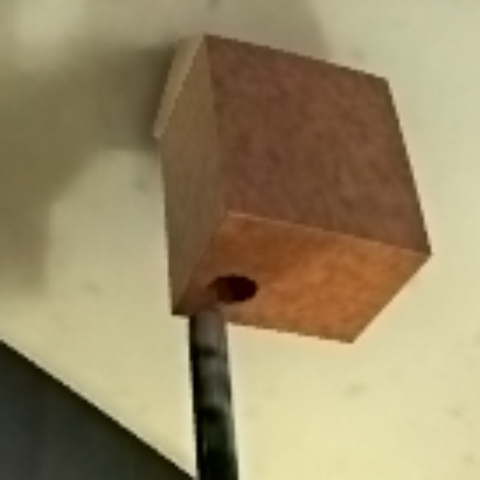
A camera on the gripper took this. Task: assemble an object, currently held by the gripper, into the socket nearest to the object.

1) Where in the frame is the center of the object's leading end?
(205, 316)
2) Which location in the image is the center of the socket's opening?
(232, 289)
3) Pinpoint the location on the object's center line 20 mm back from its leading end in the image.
(212, 395)
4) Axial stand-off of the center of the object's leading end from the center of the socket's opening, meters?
0.0039 m
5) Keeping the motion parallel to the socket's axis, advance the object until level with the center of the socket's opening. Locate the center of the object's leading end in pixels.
(204, 301)
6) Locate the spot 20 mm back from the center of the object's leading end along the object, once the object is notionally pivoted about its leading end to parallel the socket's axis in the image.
(211, 395)
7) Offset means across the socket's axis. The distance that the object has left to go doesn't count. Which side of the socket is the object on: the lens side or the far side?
the far side
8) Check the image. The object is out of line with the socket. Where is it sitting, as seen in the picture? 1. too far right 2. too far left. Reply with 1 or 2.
2
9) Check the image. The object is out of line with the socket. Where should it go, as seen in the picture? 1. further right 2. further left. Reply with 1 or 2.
1
